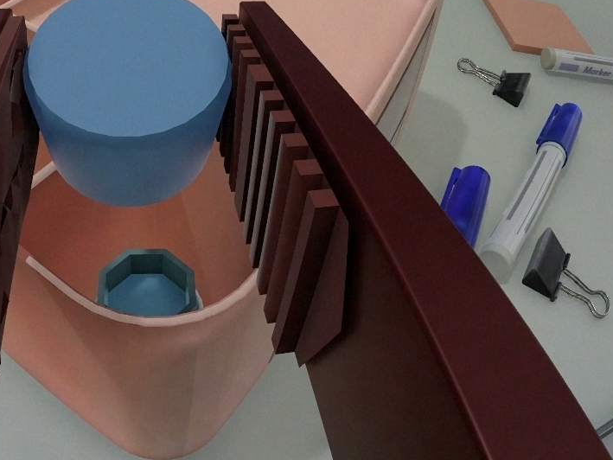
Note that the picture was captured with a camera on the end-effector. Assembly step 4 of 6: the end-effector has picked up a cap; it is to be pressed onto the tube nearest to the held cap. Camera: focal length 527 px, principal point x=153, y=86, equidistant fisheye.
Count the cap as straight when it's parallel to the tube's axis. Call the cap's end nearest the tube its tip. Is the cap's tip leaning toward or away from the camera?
It's leaning away from the camera.
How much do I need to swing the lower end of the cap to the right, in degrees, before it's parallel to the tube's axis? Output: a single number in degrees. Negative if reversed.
+1
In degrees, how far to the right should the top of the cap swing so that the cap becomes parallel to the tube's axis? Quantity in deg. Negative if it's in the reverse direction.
-1
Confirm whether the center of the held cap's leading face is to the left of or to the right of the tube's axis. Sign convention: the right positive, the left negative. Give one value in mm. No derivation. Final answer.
-1.8
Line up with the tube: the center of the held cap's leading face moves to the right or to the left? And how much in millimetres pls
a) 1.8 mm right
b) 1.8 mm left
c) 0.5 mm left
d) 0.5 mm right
a
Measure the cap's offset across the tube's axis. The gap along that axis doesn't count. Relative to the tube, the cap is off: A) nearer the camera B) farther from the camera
B
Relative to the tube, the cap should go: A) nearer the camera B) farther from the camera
A
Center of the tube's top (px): x=146, y=288
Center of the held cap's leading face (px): x=129, y=138
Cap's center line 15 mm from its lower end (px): x=128, y=80
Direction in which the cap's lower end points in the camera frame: [-0.02, 0.62, 0.79]
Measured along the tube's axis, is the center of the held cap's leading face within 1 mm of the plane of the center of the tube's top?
No
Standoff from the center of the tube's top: 33.9 mm
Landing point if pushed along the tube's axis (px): x=136, y=254
